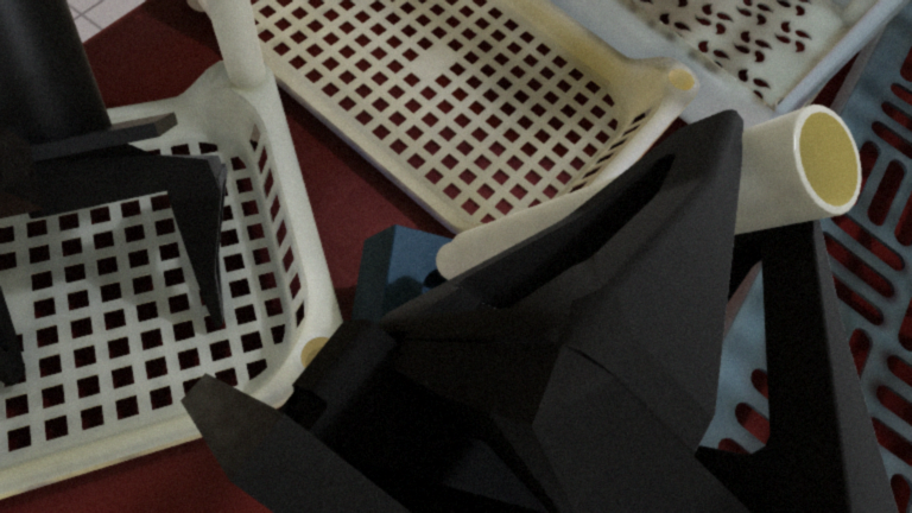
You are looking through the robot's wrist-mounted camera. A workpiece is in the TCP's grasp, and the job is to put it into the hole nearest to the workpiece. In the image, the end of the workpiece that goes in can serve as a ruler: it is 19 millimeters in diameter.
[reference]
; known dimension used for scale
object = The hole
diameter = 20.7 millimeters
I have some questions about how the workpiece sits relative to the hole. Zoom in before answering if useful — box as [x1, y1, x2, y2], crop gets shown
[300, 170, 540, 410]
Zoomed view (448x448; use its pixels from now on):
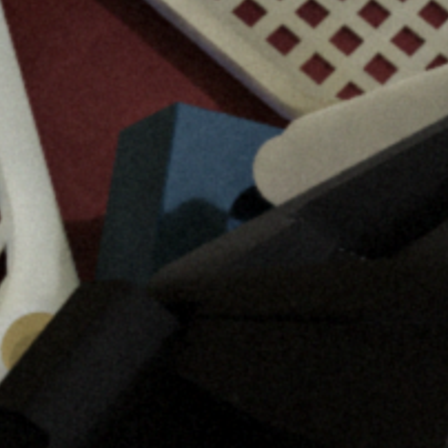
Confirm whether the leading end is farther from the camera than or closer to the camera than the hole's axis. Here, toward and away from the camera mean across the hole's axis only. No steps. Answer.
Closer
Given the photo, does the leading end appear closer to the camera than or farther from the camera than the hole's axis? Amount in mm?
6.9 mm closer
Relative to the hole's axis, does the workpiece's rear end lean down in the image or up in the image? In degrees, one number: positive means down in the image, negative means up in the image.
0
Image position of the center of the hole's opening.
(268, 228)
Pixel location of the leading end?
(285, 171)
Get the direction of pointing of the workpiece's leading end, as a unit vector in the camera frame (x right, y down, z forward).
[-0.47, 0.13, 0.87]
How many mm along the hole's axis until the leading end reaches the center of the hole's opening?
27.6 mm
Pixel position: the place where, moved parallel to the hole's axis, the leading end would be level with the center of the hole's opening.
(230, 187)
